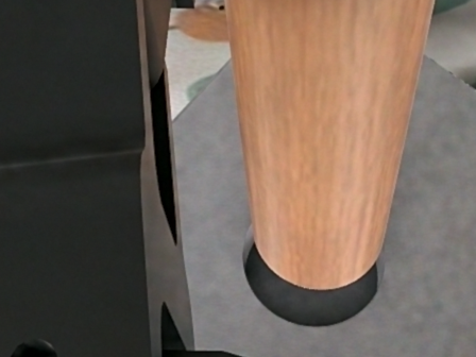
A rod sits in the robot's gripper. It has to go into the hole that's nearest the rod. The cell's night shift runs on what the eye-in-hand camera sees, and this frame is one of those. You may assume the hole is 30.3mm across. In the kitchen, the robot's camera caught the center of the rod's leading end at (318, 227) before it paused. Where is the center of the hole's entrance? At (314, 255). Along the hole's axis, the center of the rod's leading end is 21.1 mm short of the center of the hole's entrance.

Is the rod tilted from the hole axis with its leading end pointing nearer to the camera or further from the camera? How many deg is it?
Nearer, 6.8°
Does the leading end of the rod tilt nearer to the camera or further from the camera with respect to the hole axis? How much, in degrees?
Nearer, 6.8°
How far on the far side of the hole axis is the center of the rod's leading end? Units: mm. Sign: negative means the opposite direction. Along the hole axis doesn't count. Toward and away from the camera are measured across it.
-0.2
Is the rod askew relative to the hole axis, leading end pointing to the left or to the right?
Right
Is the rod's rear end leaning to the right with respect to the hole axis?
No
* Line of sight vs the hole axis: 15.5°
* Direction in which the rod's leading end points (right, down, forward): [0.00, 0.53, 0.85]
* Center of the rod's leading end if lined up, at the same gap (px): (318, 226)
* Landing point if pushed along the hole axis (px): (314, 256)
